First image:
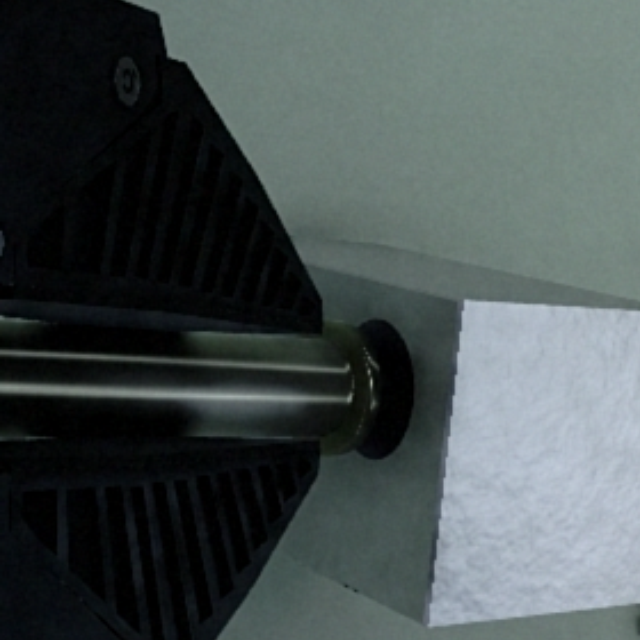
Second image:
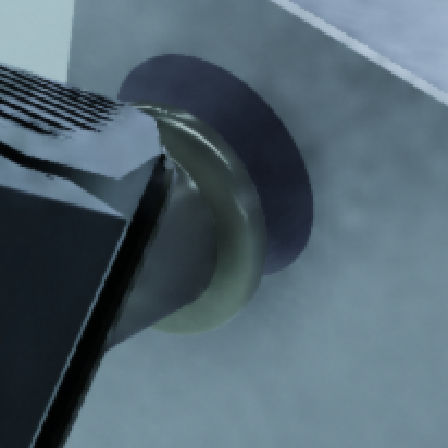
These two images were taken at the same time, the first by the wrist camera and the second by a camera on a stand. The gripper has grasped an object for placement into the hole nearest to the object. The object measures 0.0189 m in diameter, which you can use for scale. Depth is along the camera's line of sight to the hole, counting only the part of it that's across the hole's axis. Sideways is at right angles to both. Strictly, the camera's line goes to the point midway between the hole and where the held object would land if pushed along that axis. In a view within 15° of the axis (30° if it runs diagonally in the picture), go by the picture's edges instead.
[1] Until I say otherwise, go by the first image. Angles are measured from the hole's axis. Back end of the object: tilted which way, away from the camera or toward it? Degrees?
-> Toward the camera, 10.9°

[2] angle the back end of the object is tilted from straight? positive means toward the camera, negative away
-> +10.9°

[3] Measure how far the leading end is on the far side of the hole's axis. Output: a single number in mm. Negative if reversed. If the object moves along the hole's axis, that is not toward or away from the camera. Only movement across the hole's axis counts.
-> 1.7

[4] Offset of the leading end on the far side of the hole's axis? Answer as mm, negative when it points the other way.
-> 1.7

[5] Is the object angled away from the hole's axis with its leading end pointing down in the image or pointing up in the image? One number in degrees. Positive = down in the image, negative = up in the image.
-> 0.7
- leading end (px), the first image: (336, 388)
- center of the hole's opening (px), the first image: (374, 389)
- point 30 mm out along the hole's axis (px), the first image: (163, 386)
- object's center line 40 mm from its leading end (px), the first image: (67, 380)
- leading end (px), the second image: (172, 214)
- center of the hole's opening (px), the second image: (211, 168)
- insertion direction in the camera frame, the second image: [0.53, -0.52, 0.67]
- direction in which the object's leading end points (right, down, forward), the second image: [0.52, -0.36, 0.78]
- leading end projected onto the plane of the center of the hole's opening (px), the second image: (210, 185)
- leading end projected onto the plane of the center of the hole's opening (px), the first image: (367, 388)
